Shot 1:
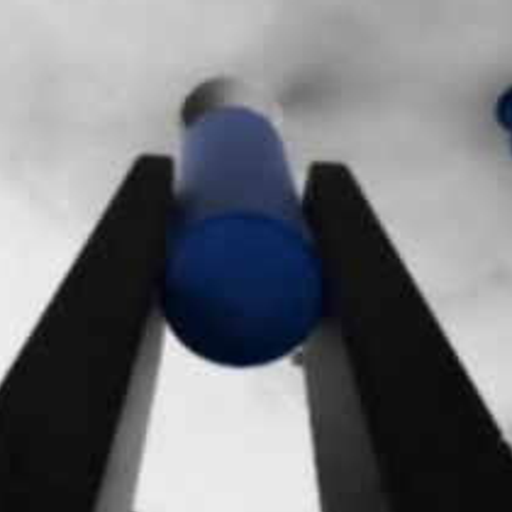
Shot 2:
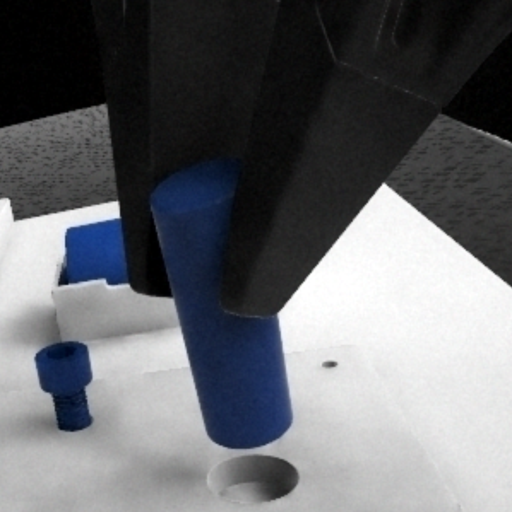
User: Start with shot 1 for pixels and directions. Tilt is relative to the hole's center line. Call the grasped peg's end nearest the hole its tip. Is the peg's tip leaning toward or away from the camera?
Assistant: It's leaning away from the camera.
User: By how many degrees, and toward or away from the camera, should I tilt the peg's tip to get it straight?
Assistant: 12 degrees, toward the camera.
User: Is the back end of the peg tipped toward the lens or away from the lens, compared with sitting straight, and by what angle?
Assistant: Toward the lens, 12°
